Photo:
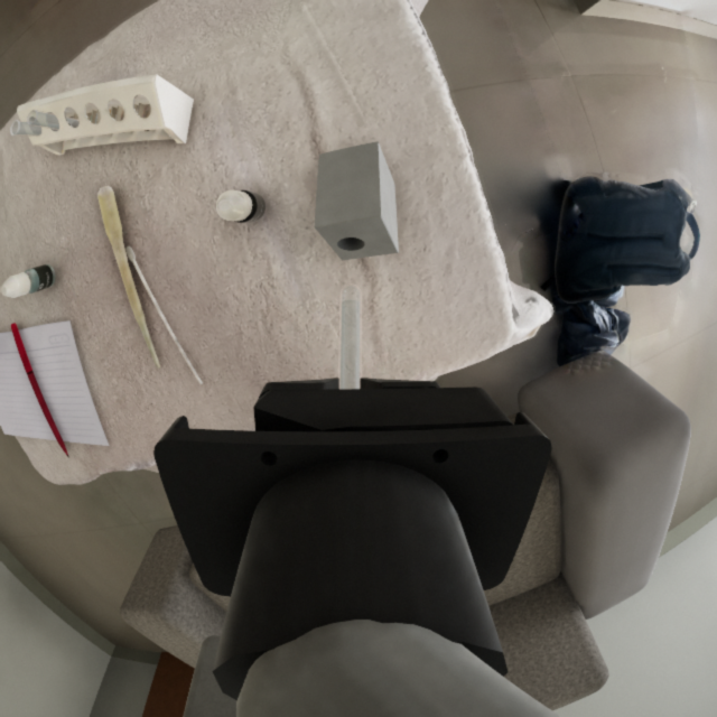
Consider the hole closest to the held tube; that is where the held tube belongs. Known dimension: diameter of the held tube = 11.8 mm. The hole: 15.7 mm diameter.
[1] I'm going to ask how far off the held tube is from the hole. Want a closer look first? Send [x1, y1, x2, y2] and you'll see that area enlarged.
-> [310, 210, 460, 360]
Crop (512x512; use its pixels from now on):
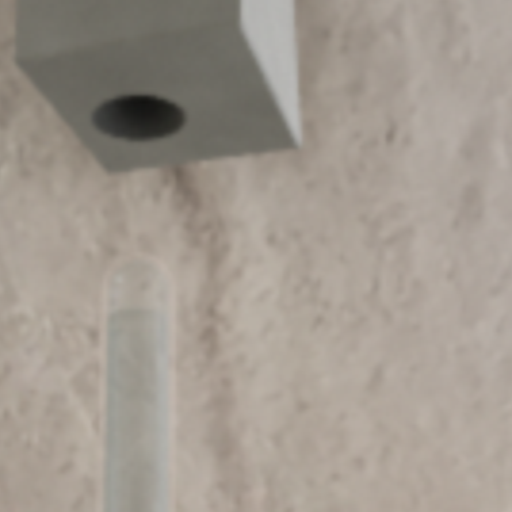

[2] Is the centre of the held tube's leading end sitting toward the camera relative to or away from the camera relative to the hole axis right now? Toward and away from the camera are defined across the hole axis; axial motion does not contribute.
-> away

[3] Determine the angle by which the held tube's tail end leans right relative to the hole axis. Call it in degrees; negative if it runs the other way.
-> 0
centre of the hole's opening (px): (138, 118)
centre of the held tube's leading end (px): (139, 257)
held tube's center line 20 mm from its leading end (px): (137, 372)
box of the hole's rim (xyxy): [91, 95, 185, 140]
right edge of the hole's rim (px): (186, 119)
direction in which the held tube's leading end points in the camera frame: [0.01, -0.97, 0.24]

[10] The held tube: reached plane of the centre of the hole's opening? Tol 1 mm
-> no
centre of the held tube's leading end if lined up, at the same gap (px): (137, 252)
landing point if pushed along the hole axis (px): (139, 124)
